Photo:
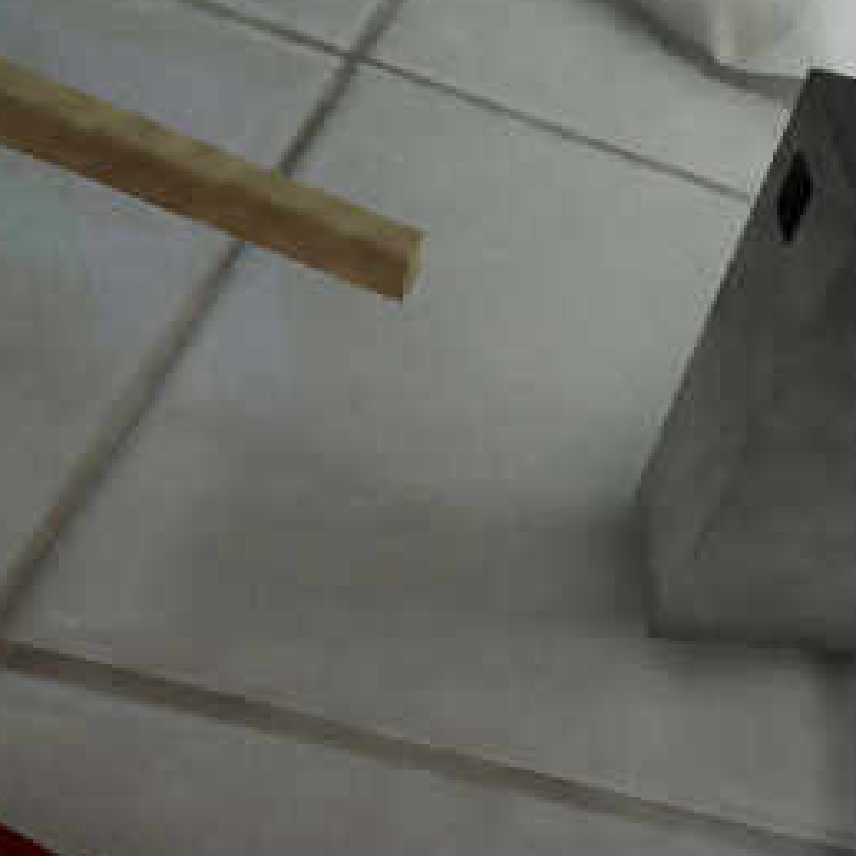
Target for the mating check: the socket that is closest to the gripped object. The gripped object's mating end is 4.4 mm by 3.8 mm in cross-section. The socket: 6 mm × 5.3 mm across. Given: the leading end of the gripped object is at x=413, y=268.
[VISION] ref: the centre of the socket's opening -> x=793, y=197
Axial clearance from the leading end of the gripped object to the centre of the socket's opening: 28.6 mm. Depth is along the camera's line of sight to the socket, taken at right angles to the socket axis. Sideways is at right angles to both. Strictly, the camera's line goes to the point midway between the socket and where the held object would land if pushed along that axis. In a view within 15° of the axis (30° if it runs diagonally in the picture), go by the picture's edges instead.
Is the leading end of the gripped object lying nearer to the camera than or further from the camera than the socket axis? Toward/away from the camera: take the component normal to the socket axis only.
Nearer
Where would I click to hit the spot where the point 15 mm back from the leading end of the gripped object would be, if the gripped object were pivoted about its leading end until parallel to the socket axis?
x=174, y=227
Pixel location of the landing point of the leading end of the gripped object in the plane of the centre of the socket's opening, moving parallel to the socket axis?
x=790, y=332
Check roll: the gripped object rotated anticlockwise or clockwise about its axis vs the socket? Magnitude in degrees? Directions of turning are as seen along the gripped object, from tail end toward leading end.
11° anticlockwise
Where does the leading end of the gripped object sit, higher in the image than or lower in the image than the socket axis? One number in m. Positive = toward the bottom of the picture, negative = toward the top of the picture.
0.0097
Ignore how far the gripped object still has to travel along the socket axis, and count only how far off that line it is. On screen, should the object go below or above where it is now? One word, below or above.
above
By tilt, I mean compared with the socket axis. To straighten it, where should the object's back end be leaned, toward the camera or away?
It should be leaned toward the camera.
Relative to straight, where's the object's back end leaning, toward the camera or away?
It's leaning away from the camera.
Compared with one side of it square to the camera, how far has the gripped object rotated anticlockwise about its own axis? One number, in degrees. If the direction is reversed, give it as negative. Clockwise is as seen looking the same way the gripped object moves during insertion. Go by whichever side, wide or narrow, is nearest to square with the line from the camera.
-28
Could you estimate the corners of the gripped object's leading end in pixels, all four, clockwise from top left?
x=427, y=230, x=416, y=279, x=399, y=306, x=410, y=255
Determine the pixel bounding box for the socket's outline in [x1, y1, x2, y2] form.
[774, 144, 814, 250]
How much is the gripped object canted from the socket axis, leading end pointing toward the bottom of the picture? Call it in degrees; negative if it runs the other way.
12
